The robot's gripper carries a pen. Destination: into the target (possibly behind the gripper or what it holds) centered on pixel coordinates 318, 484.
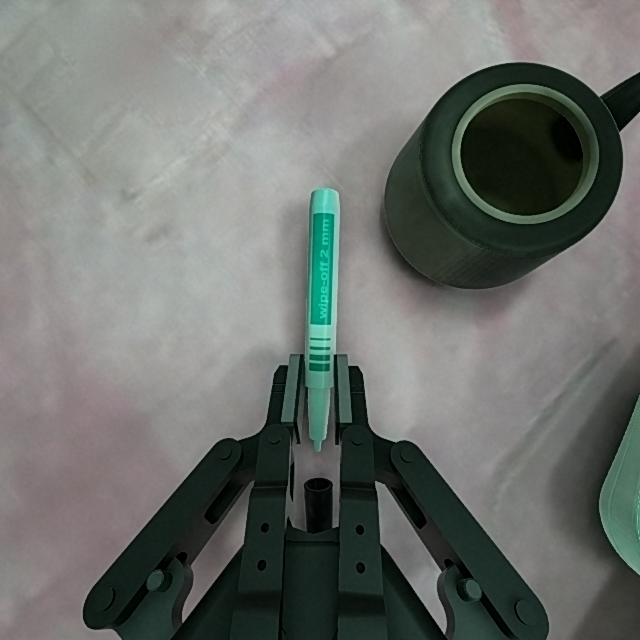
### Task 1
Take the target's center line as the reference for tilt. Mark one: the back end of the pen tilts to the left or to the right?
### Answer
right
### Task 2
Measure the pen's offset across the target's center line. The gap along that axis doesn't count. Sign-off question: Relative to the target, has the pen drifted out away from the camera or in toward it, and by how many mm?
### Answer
In toward the camera, 2 mm
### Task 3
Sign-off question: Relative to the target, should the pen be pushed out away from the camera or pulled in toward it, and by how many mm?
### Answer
Out away from the camera, 2 mm
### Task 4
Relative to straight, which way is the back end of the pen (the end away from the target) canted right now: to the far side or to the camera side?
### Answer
Camera side
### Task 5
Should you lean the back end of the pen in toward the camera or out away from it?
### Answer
away
